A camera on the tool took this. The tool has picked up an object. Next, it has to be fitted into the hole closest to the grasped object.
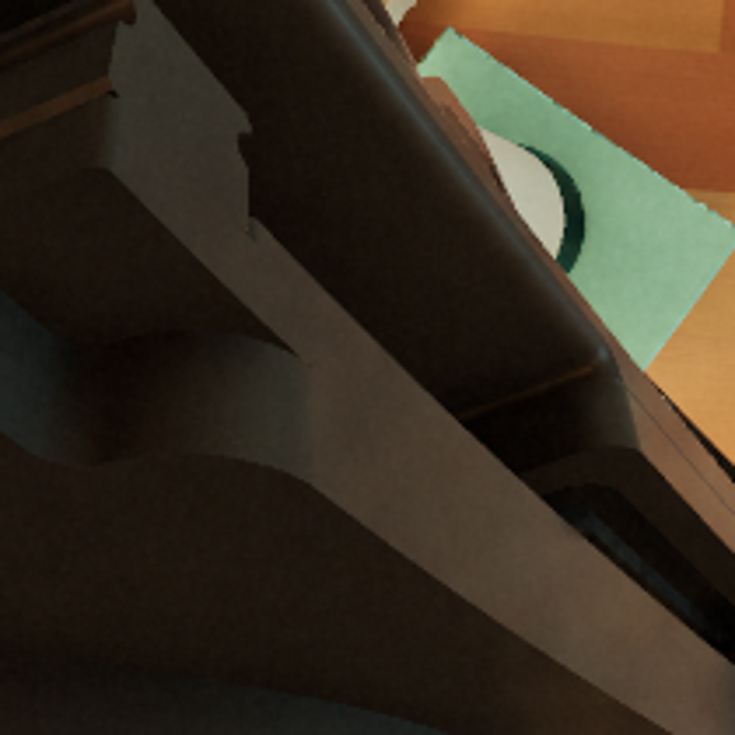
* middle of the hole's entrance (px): [501, 223]
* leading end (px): [482, 221]
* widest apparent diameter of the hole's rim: 169 px
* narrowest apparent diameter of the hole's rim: 163 px
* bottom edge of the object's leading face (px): [480, 304]
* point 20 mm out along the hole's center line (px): [495, 223]
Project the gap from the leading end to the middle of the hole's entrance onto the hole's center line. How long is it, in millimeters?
Unclear from nearly end-on: about 0 to 11 mm. A side view would settle it.
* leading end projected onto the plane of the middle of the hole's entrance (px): [485, 221]
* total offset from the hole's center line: 2.8 mm
